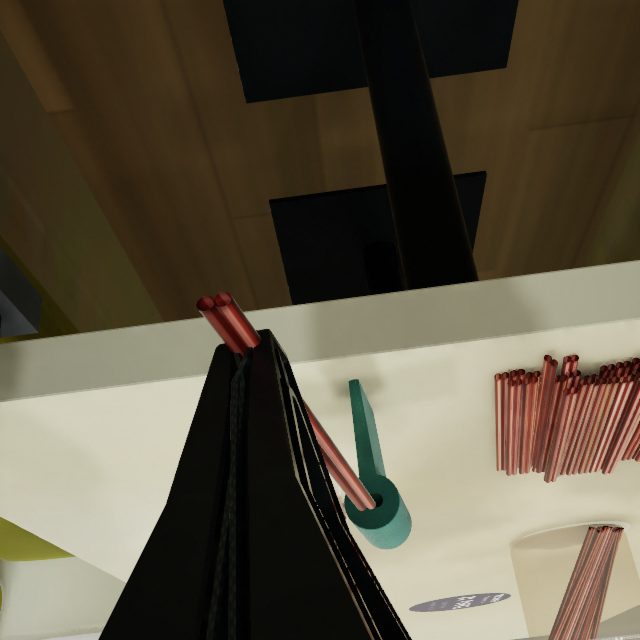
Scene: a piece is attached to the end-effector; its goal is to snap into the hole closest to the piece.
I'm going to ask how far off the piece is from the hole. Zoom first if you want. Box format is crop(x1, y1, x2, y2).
crop(290, 470, 430, 610)
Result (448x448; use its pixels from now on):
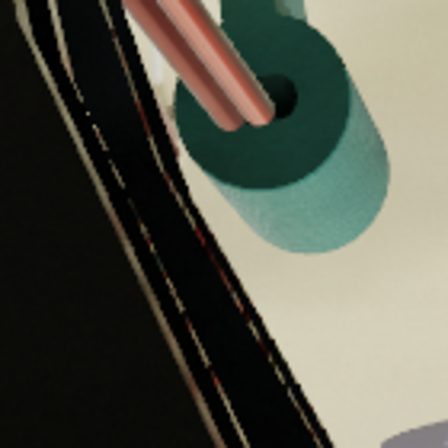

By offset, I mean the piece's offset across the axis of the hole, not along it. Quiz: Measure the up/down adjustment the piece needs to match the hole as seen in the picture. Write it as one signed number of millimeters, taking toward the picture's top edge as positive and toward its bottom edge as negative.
+8.9 mm

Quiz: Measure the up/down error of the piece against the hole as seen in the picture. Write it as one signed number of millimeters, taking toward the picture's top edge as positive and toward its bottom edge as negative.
-8.9 mm

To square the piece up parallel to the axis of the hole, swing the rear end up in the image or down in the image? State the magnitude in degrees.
Down, 1°

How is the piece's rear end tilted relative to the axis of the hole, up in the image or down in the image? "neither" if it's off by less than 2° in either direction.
neither

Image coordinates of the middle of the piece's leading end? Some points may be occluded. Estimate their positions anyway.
[244, 113]

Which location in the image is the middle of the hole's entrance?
[261, 99]

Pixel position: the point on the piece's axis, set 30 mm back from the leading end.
[179, 26]

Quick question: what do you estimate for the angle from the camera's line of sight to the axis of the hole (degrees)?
16°

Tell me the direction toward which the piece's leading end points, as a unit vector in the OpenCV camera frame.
[0.24, 0.46, 0.85]

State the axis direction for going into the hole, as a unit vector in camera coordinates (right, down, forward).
[0.22, 0.45, 0.86]

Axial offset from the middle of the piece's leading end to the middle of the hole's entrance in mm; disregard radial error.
30.9 mm

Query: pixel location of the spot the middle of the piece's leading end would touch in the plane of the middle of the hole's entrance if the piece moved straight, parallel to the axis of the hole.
[292, 181]

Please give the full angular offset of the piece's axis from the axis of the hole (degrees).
1°

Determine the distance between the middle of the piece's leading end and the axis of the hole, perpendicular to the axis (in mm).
9.5 mm
